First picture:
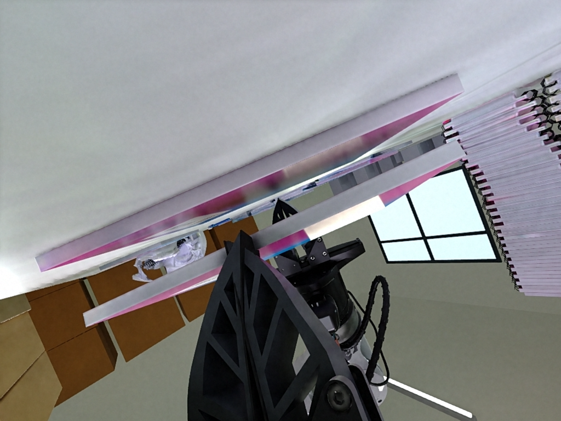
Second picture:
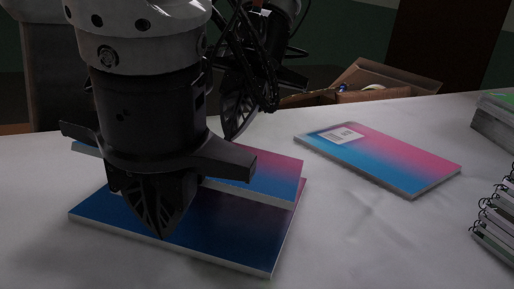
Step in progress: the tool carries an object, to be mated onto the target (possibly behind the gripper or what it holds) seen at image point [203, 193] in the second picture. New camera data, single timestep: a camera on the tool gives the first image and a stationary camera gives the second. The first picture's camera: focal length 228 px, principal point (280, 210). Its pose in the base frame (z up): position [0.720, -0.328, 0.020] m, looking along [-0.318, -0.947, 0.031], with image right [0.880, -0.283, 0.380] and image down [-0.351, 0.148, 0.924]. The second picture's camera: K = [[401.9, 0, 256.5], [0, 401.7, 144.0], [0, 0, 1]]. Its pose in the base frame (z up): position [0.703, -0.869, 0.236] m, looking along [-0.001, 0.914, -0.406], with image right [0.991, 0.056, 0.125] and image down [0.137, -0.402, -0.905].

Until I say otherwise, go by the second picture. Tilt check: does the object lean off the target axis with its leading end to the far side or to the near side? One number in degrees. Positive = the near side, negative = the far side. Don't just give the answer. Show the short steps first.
If it were straight, the object would be seen about 63° from end-on
It's seen about 75° from end-on
Its back end leans 75 - 63 = 12° to the far side, so its leading end points to the near side
Final answer: 12

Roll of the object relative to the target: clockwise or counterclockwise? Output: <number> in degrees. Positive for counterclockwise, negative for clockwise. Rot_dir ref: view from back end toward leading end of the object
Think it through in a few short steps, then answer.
Across its leading end, its midline runs from (118, 136) to (298, 184)
Matched to the target, that would run from (122, 135) to (297, 186)
So it's rolled about 5° counterclockwise
Final answer: 5

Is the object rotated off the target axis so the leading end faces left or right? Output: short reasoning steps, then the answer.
Leading end at (206, 159)
10 mm back along its center line: (208, 150)
If it were straight, that would be at (206, 150)
The difference has a component of 1.2 px right
At about 0.99 px/mm, that's 1.2 / 0.99 = 1.2 mm
Its back end leans asin(1.2 / 10) = 7° that way, so its leading end points left
Final answer: Left
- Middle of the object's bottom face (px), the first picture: (281, 238)
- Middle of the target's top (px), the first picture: (263, 193)
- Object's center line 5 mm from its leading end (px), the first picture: (284, 244)
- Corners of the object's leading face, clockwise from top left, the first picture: (83, 313), (455, 139), (379, 202), (227, 270)
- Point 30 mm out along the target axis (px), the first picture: (278, 227)
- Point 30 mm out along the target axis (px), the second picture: (205, 168)
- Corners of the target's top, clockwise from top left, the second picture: (66, 212), (161, 142), (307, 178), (271, 273)
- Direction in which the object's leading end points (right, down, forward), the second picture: [-0.22, 0.95, 0.20]
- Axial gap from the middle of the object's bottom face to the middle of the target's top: 39.9 mm
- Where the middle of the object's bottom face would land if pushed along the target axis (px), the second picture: (203, 192)
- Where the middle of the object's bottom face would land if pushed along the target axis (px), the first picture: (263, 193)
